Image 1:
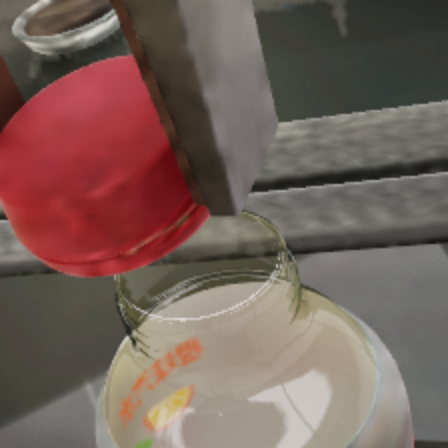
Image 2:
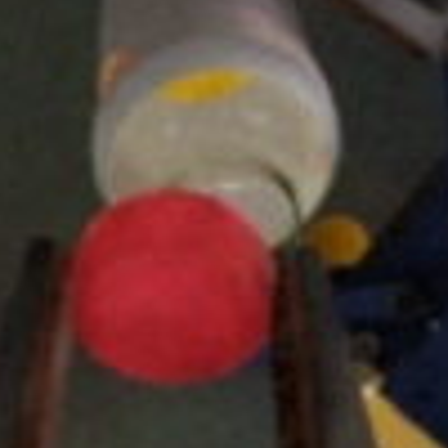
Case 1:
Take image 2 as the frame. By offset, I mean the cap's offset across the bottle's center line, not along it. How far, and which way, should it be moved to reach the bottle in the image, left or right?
11.5 mm right
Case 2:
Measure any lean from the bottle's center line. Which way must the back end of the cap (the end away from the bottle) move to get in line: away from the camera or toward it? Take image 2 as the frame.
Toward it
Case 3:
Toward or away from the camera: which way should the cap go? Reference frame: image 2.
Away from the camera
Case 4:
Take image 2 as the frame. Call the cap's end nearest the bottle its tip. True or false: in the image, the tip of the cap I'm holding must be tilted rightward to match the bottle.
False
